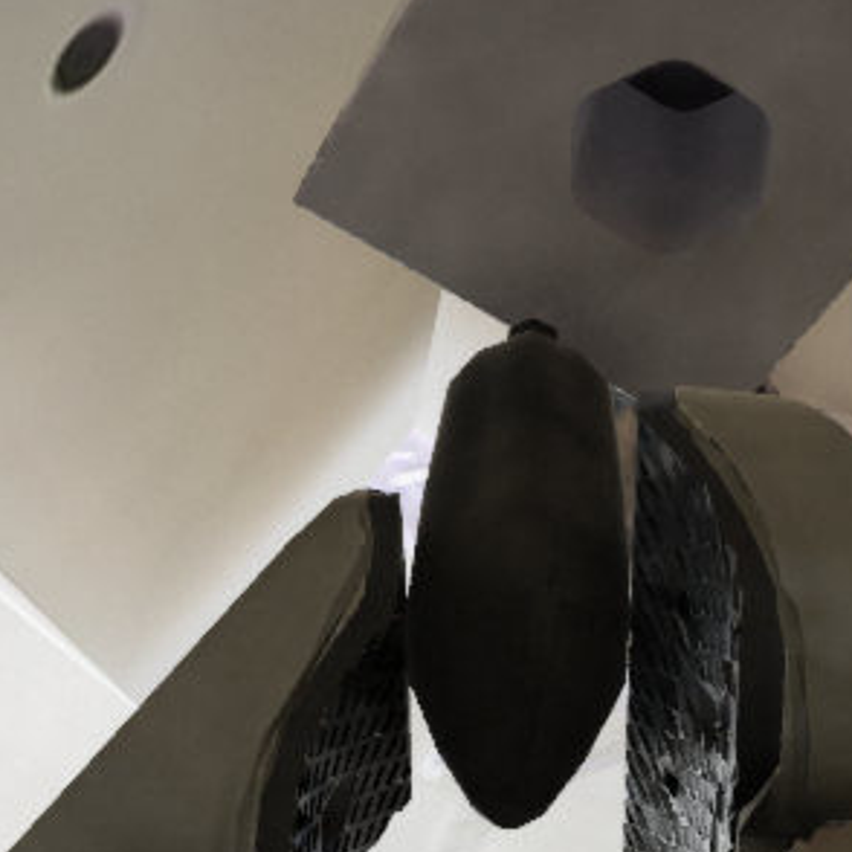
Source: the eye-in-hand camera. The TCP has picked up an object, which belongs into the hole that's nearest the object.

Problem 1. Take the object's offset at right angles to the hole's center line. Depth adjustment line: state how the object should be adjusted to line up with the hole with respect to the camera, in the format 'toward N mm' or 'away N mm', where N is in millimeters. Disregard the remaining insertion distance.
toward 18.0 mm
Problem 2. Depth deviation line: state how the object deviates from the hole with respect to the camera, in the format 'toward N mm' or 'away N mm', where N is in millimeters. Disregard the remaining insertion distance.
away 18.0 mm
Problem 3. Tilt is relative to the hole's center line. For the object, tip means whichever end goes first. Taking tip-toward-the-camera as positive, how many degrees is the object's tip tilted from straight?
3 degrees
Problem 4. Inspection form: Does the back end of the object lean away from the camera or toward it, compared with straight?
The back end leans 3° away from the camera.
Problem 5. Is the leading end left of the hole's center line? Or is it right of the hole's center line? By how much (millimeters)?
9.9 mm left
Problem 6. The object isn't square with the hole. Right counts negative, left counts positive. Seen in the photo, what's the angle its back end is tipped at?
-6°
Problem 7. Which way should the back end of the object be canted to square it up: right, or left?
It should be canted left.
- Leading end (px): (533, 341)
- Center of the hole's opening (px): (669, 160)
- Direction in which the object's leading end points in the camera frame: [0.01, -0.61, 0.79]
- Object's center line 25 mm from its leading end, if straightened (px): (495, 496)
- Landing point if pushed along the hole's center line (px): (544, 293)
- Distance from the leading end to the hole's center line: 20.5 mm
